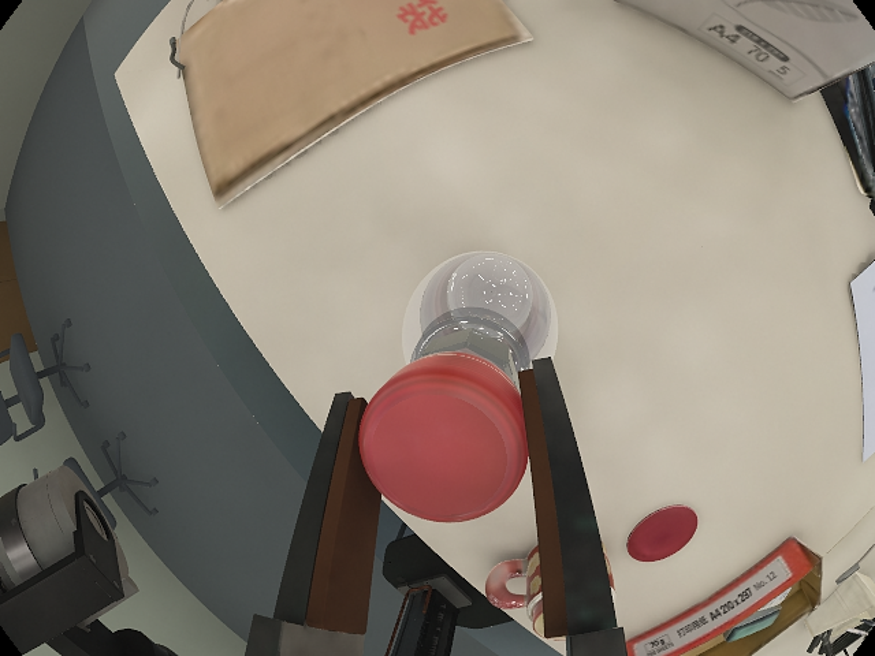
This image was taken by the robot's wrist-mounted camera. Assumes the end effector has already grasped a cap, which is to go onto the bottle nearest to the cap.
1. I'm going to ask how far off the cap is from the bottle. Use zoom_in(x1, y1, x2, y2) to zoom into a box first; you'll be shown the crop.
zoom_in(330, 250, 600, 520)
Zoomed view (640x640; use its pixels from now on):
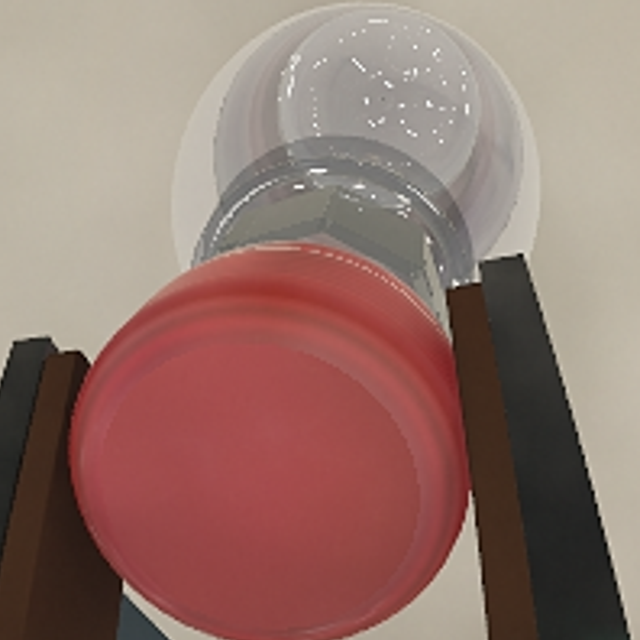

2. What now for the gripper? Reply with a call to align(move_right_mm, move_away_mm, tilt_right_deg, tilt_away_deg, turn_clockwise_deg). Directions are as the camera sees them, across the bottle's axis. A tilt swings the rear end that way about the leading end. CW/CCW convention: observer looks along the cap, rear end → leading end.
align(0.4, -4.1, 2, 5, 0)

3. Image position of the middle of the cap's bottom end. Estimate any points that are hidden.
[292, 408]

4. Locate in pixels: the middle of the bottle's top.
[313, 355]

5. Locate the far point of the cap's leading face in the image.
[249, 546]

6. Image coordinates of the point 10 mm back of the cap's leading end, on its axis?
[273, 452]

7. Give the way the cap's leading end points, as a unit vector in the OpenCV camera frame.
[0.19, -0.12, 0.97]

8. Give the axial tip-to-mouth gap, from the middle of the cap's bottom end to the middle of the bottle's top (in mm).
4 mm

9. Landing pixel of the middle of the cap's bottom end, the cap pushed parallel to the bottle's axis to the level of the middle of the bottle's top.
[297, 391]
